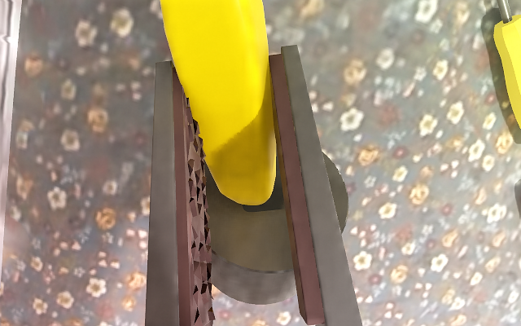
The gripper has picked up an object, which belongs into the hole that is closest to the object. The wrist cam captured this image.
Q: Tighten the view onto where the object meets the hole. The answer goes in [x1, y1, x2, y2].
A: [120, 30, 370, 280]
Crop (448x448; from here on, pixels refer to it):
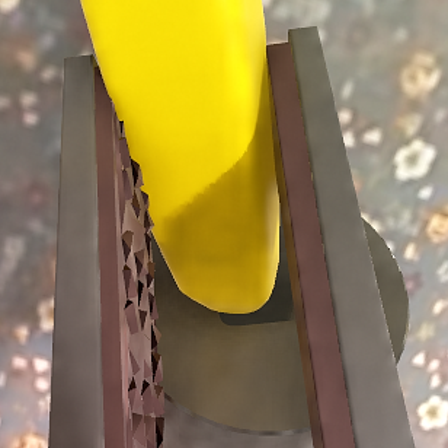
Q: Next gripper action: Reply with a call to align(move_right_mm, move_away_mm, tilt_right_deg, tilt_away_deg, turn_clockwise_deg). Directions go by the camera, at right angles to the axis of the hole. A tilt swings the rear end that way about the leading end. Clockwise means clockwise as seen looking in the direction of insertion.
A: align(5.9, 5.7, 9, -2, -19)
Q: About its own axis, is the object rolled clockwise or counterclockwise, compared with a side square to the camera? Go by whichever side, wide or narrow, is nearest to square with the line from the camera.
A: clockwise
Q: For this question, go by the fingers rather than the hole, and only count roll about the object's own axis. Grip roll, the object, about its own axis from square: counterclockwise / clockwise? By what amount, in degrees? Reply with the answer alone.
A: clockwise, 16 degrees
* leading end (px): [233, 290]
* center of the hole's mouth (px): [264, 287]
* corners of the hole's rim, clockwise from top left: [211, 258], [305, 250], [321, 317], [220, 327]
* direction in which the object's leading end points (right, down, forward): [0.09, 0.63, 0.77]
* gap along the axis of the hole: 7 mm
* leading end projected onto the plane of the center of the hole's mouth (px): [231, 308]
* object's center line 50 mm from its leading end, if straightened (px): [253, 72]
